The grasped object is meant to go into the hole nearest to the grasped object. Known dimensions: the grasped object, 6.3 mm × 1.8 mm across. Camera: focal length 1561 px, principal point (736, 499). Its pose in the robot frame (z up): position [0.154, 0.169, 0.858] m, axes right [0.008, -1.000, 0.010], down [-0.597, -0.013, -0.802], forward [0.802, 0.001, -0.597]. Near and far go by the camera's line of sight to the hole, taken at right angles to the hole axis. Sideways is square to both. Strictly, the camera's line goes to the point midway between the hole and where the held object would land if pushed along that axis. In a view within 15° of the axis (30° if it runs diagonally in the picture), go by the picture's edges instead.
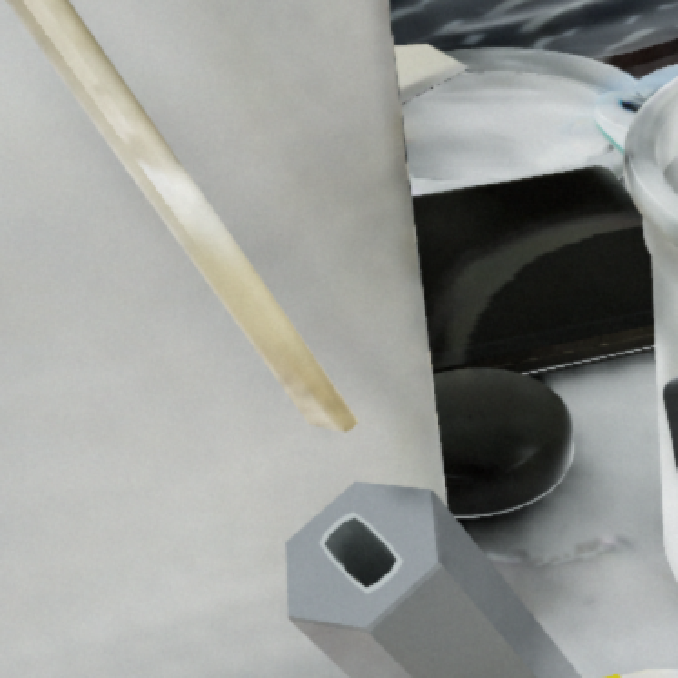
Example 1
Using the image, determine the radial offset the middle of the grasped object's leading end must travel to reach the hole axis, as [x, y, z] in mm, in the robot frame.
[-4.6, 3.1, -2.6]
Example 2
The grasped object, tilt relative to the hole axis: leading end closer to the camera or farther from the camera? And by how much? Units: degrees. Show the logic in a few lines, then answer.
If it were straight, the grasped object would be seen about 49° from end-on
It's seen about 63° from end-on
Its back end leans 63 - 49 = 14° farther from the camera, so its leading end points closer to the camera
Answer: 14° closer
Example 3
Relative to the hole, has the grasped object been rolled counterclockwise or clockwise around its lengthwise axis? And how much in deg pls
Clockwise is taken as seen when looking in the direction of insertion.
17° counterclockwise
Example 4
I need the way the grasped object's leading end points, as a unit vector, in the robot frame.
[0.05, -0.38, -0.92]
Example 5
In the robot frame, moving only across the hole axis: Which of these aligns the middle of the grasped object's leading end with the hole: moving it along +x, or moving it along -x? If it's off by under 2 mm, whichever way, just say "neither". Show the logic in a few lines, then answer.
Move right ≈ -5.8 mm, along [0.54, -0.73, 0.42]
Move farther from the camera ≈ -1.9 mm, along [0.79, 0.61, 0.06]
x: -5.8 × 0.54 + -1.9 × 0.79 = -4.6 mm
Answer: -x
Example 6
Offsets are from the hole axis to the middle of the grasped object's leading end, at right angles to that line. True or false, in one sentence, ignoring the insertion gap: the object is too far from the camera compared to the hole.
True, it is too far from the camera.
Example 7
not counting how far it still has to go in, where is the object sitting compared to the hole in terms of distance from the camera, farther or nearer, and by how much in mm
farther, 1.9 mm
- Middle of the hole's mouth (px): (360, 551)
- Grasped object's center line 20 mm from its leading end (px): (203, 237)
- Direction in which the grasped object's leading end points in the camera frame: [0.37, 0.71, 0.60]
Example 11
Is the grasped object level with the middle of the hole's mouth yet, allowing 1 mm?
No
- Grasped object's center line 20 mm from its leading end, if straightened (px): (208, 271)
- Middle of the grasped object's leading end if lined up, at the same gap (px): (290, 475)
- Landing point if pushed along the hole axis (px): (399, 500)
